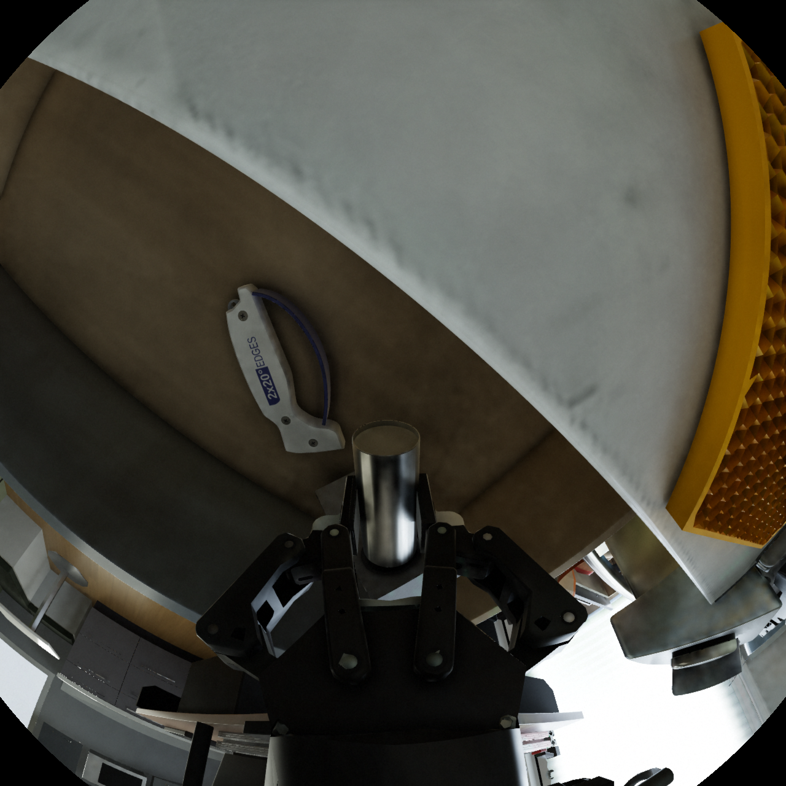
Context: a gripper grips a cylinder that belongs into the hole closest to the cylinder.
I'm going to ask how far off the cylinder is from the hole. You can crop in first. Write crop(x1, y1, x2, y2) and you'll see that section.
crop(250, 420, 500, 670)
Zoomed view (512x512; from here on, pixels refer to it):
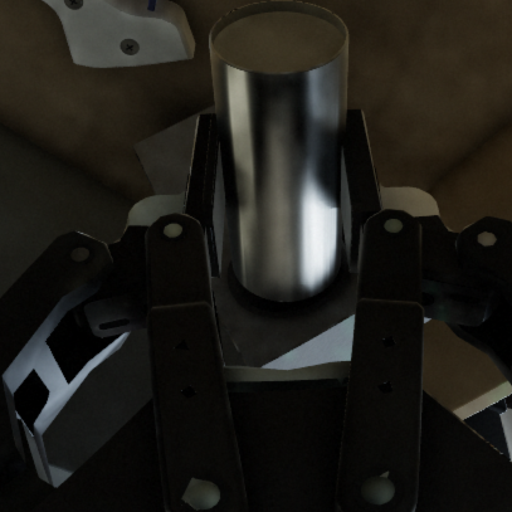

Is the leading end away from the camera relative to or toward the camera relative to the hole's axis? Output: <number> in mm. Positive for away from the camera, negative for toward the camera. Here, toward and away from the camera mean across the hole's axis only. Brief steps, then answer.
Leading end at (286, 259), hole at (289, 264)
Gap along the axis ≈ 5.0 mm
Pushed straight in, it lands at (291, 269)
Its miss has a component of 5.3 px toward the camera
Scale that way ≈ 2.55 px/mm
Offset = 5.3 / 2.55 = 2.1 mm
Answer: -2.1

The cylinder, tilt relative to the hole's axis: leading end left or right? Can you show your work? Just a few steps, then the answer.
Leading end at (286, 259)
50 mm back along its center line: (281, 129)
If it were straight, that would be at (232, 137)
The difference has a component of 48.3 px right
At about 4.1 px/mm, that's 48.3 / 4.1 = 11.8 mm
Its tail end leans asin(11.8 / 50) = 14° that way, so its leading end points left
Answer: left

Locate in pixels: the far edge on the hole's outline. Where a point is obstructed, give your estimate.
(272, 227)

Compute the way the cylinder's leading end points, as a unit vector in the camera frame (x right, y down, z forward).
[0.02, 0.91, 0.42]

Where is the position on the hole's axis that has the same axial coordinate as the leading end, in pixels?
(285, 254)
